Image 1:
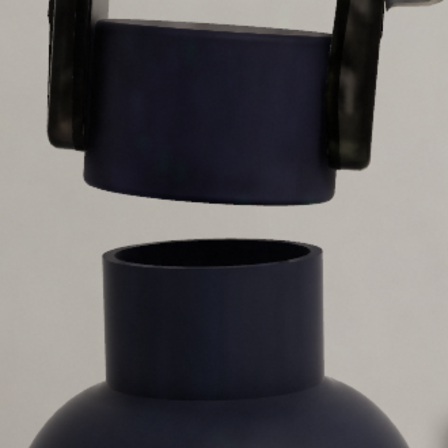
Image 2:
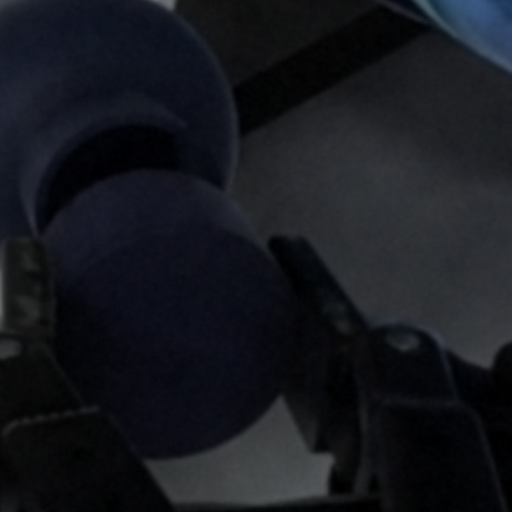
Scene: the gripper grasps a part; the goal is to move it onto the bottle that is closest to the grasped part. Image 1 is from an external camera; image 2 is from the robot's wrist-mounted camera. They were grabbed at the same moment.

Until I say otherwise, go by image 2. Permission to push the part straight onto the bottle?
Not yet. Tilt the part's rear end 5° right, pivoting on its leading end. Shift the part 1.3 mm left and 10.2 mm toward the top of the picture. Then guide it straight on.
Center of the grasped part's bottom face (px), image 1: (208, 191)
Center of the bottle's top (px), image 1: (212, 252)
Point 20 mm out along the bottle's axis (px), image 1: (209, 131)
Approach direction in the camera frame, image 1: [0.03, 0.98, 0.19]
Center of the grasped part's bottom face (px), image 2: (146, 279)
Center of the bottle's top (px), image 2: (131, 209)
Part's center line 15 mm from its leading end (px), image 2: (159, 316)
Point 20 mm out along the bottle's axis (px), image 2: (158, 249)
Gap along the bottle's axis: 9.0 mm
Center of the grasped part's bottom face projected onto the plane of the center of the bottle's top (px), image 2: (134, 260)
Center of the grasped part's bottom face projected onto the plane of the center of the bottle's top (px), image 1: (209, 244)
